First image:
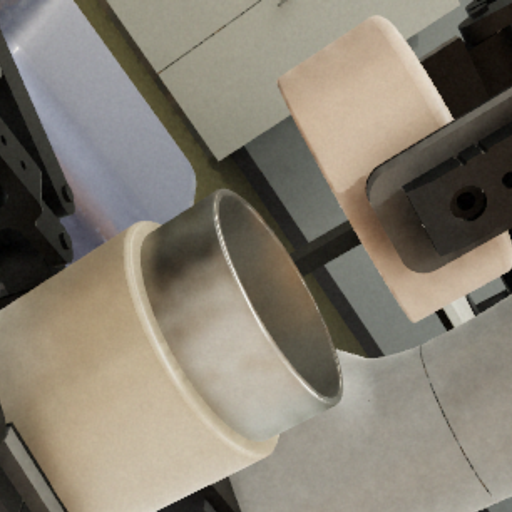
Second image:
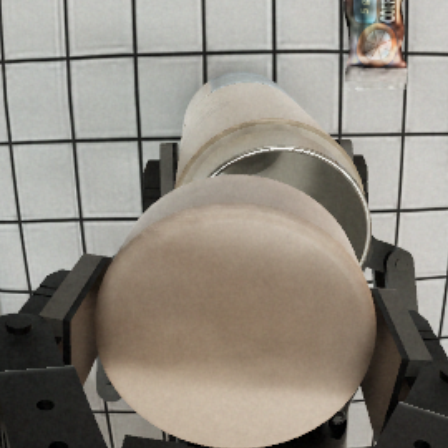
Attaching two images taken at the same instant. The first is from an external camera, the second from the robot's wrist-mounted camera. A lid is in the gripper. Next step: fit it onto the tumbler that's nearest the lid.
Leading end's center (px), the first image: [346, 203]
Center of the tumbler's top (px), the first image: [283, 295]
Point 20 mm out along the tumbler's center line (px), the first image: [359, 252]
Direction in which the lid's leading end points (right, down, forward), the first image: [-0.84, 0.47, 0.26]
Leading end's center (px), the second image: [237, 293]
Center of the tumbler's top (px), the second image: [278, 239]
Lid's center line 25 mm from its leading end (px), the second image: [233, 341]
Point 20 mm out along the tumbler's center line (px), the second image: [288, 268]
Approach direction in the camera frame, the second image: [-0.06, -0.28, 0.96]
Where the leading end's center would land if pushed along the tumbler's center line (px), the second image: [232, 260]
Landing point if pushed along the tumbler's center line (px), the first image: [269, 249]

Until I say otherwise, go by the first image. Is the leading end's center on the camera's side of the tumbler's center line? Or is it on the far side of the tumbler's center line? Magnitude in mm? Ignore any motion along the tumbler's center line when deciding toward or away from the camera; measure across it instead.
Far side, 9.7 mm

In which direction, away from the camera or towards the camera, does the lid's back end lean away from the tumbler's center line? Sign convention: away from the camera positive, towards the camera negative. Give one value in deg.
5

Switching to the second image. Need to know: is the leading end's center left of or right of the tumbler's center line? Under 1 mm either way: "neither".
Left
